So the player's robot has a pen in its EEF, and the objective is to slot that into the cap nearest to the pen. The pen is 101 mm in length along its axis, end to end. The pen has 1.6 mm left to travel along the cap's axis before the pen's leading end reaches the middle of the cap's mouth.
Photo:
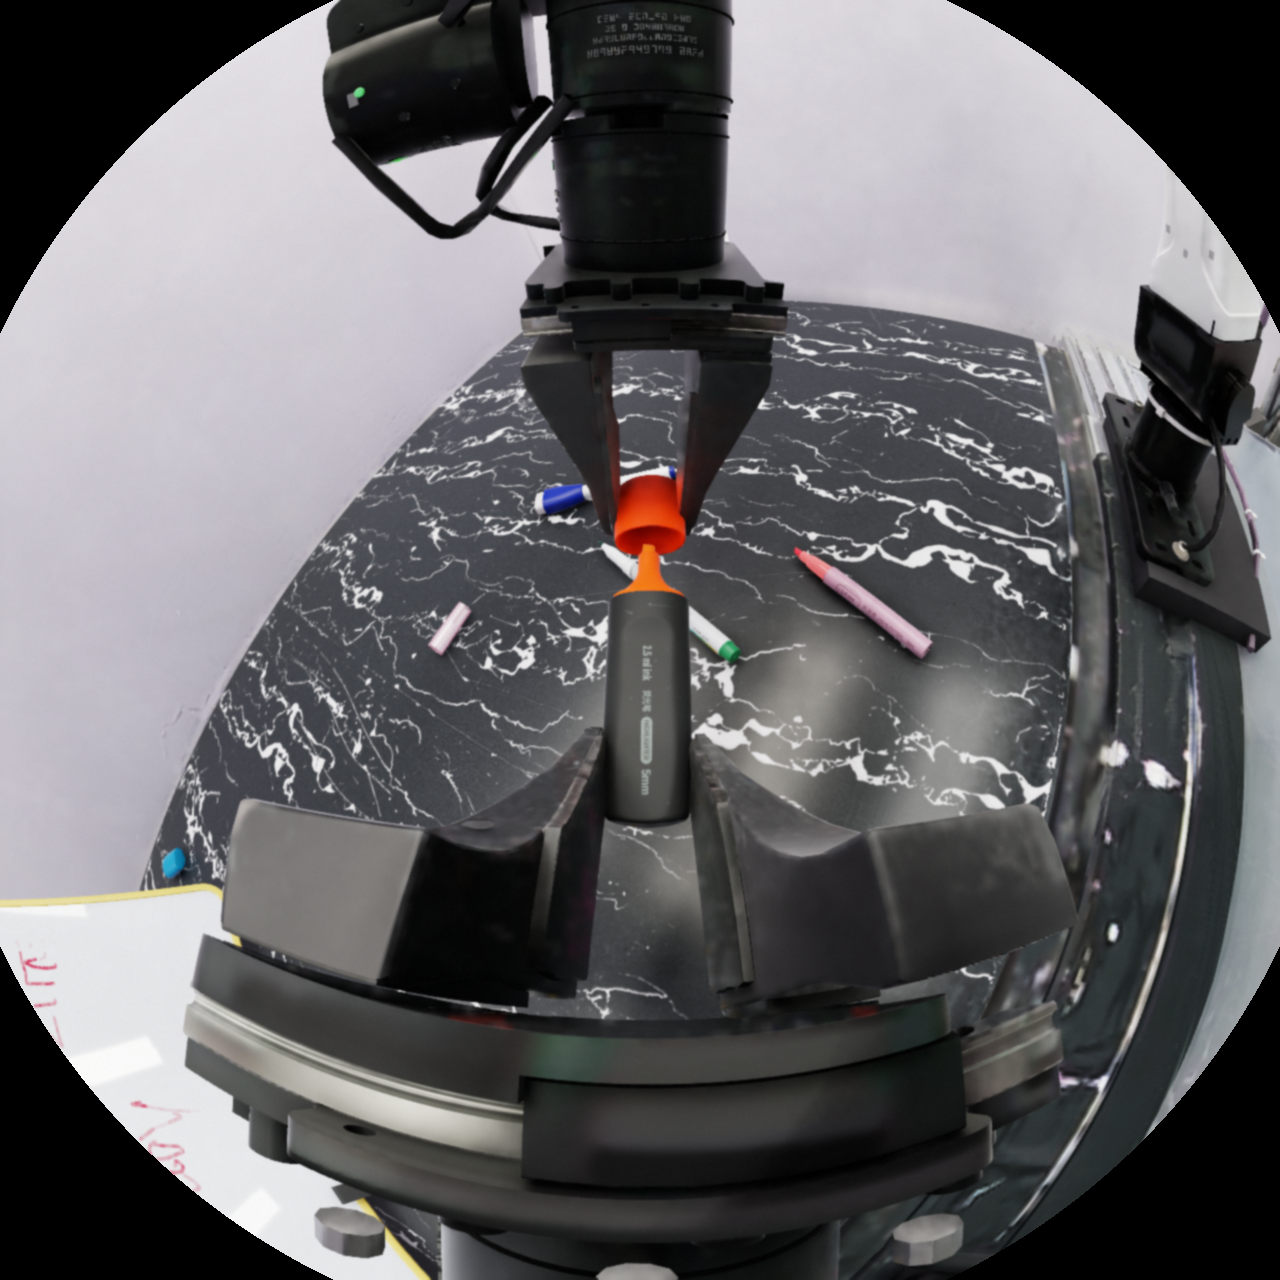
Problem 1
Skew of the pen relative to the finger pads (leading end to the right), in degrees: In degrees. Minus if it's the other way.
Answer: 1

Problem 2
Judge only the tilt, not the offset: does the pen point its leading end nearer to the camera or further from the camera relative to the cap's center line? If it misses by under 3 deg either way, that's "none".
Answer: Nearer

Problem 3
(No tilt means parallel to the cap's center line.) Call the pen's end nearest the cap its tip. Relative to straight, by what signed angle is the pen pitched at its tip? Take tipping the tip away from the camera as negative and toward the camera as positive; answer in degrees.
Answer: +4°

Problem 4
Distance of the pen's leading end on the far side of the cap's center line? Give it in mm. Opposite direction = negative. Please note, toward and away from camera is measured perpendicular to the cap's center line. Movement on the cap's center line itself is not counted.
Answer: 0

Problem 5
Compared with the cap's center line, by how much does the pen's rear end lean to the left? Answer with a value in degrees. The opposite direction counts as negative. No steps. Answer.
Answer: 0

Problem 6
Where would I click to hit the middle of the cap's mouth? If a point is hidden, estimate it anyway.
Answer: (650, 540)

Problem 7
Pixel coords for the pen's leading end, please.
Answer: (648, 544)

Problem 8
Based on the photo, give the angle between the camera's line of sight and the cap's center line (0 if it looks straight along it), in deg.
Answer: 45 deg

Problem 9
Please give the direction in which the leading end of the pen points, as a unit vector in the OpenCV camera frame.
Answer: [0.02, -0.87, 0.49]

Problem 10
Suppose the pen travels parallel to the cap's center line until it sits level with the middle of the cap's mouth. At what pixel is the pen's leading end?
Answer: (648, 541)
